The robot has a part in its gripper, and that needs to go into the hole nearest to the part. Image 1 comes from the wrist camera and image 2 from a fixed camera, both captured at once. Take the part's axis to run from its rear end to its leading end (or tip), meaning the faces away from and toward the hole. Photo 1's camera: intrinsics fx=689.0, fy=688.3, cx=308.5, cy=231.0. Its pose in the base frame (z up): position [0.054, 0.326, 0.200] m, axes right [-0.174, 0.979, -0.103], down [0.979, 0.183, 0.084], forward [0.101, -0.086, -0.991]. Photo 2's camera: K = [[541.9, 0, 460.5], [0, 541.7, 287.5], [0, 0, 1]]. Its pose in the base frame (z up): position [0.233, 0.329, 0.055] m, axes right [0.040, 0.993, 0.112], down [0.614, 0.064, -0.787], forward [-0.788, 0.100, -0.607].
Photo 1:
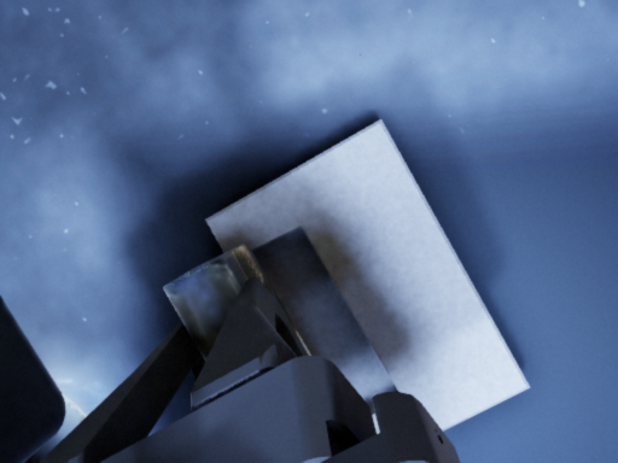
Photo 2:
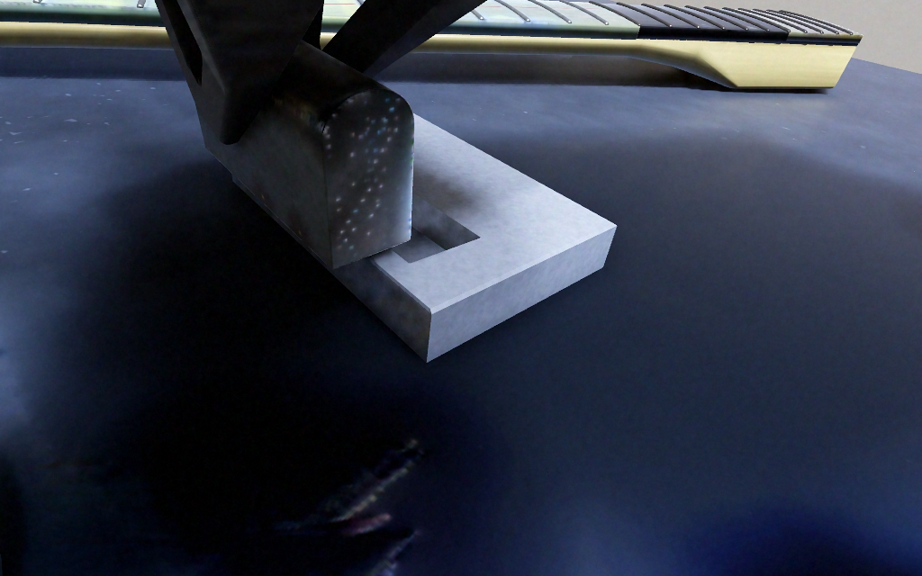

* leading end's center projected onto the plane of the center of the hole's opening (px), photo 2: (300, 200)
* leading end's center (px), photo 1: (270, 340)
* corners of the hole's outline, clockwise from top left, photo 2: (271, 152), (335, 139), (480, 237), (411, 265)
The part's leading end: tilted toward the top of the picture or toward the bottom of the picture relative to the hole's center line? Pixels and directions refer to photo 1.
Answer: up
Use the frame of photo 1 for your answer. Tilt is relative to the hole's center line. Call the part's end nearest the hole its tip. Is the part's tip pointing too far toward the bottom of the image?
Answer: No
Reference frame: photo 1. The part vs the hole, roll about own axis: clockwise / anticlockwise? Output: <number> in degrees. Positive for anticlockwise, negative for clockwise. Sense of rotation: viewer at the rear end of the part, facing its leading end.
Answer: 0
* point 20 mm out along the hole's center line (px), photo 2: (368, 117)
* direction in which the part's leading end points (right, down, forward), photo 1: [0.14, -0.13, 0.98]
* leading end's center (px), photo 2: (299, 191)
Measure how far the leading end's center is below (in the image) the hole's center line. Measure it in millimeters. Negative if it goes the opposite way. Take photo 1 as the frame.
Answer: 4.3
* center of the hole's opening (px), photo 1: (324, 326)
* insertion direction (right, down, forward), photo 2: [-0.11, 0.79, 0.61]
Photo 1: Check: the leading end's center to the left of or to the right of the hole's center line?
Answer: left
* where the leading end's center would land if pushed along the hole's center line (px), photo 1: (271, 338)
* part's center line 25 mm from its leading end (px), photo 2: (287, 90)
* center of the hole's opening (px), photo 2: (367, 191)
